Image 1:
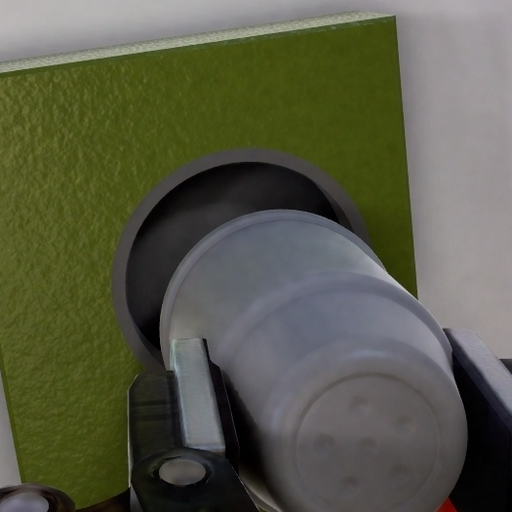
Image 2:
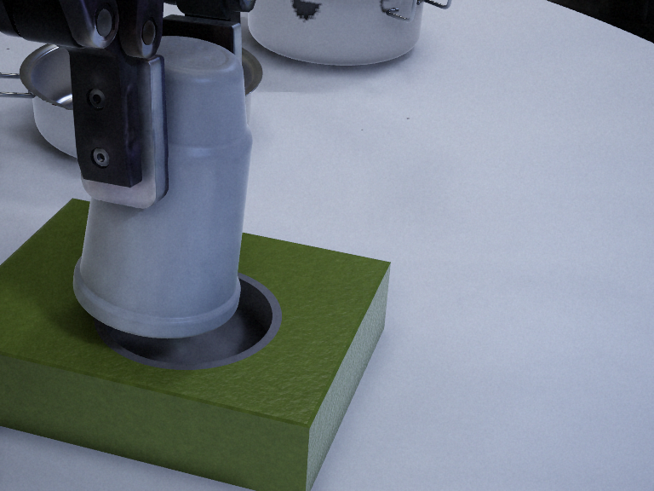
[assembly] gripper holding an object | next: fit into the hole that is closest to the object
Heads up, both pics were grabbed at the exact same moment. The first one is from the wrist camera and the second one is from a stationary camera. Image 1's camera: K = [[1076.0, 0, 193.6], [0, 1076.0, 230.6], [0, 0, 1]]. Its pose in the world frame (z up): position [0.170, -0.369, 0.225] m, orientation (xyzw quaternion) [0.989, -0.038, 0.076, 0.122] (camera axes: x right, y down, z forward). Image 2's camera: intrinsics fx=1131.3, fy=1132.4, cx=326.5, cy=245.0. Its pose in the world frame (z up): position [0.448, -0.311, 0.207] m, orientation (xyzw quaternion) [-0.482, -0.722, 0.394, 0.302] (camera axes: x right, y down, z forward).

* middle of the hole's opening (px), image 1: [245, 280]
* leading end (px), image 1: [277, 326]
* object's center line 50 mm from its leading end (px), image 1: [332, 400]
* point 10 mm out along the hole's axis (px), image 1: [255, 295]
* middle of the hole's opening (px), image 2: [188, 313]
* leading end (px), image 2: [156, 292]
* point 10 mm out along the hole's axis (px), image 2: [188, 283]
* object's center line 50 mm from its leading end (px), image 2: [178, 129]
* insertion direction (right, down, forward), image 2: [-0.06, 0.86, 0.51]
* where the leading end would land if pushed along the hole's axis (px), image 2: [157, 315]
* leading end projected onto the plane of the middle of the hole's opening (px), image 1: [269, 314]

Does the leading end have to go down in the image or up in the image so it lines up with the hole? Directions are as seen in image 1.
up

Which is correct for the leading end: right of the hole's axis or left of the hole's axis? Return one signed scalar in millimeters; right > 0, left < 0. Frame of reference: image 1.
5.0

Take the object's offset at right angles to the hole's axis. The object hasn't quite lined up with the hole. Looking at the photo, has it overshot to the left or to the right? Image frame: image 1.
It has overshot to the right.

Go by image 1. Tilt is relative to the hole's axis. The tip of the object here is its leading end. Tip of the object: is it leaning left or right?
Right.

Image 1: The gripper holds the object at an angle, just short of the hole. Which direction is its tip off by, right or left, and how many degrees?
Right, 4 degrees

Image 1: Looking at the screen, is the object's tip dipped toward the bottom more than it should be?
Yes

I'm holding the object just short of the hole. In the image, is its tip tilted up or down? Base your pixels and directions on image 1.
Down
